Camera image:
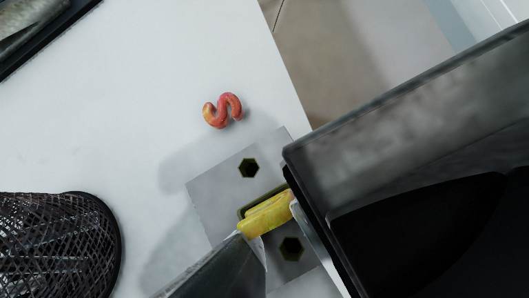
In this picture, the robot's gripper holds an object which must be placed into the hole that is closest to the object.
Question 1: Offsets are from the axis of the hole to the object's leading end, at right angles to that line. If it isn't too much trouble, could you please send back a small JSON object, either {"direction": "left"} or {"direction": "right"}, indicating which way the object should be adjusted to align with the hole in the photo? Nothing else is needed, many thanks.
{"direction": "left"}

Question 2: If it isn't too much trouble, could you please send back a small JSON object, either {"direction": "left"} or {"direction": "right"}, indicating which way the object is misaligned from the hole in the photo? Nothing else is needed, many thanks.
{"direction": "right"}

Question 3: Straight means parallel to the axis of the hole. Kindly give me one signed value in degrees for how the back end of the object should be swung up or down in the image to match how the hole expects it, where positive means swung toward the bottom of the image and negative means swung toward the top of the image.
-13°

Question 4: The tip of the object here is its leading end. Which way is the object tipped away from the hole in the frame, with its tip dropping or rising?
rising

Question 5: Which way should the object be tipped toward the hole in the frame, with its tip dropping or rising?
dropping

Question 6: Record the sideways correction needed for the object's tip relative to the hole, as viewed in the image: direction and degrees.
Right, 2°

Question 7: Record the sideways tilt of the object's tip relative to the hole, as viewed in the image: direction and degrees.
Left, 2°
